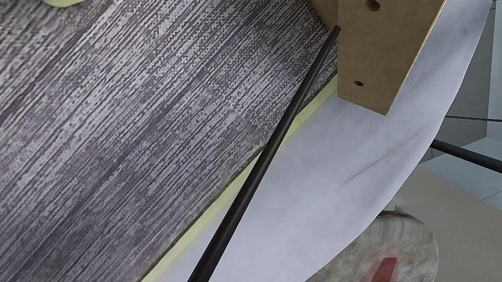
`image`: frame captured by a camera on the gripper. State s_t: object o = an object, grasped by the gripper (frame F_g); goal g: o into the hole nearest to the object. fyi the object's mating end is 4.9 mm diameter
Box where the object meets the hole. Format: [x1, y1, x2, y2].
[290, 0, 390, 100]
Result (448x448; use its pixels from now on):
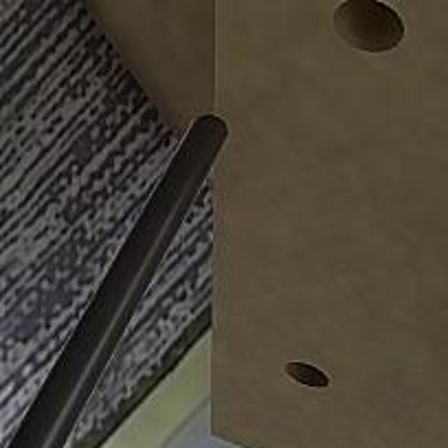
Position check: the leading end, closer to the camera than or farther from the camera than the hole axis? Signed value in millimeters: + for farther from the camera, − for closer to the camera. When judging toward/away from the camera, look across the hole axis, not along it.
5
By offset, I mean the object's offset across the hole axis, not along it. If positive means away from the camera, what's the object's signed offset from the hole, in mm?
+5 mm
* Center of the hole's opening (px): x=367, y=25
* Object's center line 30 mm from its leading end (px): x=67, y=388
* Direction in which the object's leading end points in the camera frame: [0.49, -0.87, 0.08]
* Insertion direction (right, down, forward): [0.50, -0.87, 0.08]
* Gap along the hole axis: 12 mm
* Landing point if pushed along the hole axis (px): x=270, y=22
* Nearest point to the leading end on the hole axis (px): x=309, y=131
